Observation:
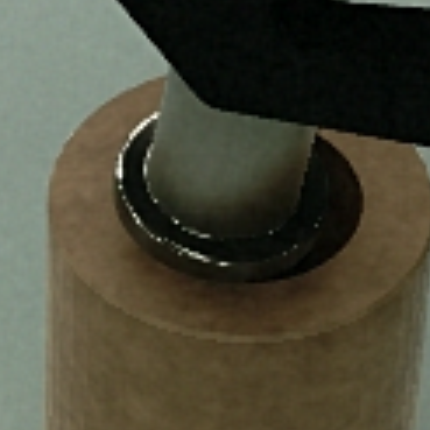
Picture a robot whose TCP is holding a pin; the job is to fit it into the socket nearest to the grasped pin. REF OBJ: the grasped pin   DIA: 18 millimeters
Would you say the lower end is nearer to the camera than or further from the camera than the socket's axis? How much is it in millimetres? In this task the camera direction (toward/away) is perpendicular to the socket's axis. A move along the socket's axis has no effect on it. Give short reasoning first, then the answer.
Lower end at (218, 201), socket at (243, 197)
Gap along the axis ≈ 1.4 mm
Pushed straight in, it lands at (217, 213)
Its miss has a component of 18.3 px nearer to the camera
Scale that way ≈ 8.42 px/mm
Offset = 18.3 / 8.42 = 2.2 mm
Answer: nearer, 2.2 mm
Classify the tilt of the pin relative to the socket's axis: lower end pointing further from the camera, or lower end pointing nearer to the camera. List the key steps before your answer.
Lower end at (218, 201)
10 mm back along its center line: (236, 125)
If it were straight, that would be at (223, 115)
The difference has a component of 7.6 px nearer to the camera
At about 8.46 px/mm, that's 7.6 / 8.46 = 0.9 mm
Its rear end leans asin(0.9 / 10) = 5° that way, so its lower end points further from the camera
Answer: further
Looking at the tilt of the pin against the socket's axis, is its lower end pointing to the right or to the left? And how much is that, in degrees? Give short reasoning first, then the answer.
Lower end at (218, 201)
10 mm back along its center line: (236, 125)
If it were straight, that would be at (223, 115)
The difference has a component of 14.1 px to the right
At about 12.25 px/mm, that's 14.1 / 12.25 = 1.2 mm
Its rear end leans asin(1.2 / 10) = 7° that way, so its lower end points to the left
Answer: left, 7°
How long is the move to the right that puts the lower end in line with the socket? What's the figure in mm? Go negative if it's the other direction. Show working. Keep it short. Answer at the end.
Lower end at (218, 201), socket at (243, 197)
Gap along the axis ≈ 1.4 mm
Pushed straight in, it lands at (217, 213)
Its miss has a component of 24.6 px to the left
Scale that way ≈ 11.98 px/mm
Offset = 24.6 / 11.98 = 2.1 mm
Answer: 2.1
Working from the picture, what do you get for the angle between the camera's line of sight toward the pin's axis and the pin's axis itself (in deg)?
40°
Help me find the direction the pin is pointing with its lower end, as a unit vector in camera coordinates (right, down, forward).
[-0.23, 0.62, 0.75]
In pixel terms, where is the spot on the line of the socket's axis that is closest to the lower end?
(244, 184)
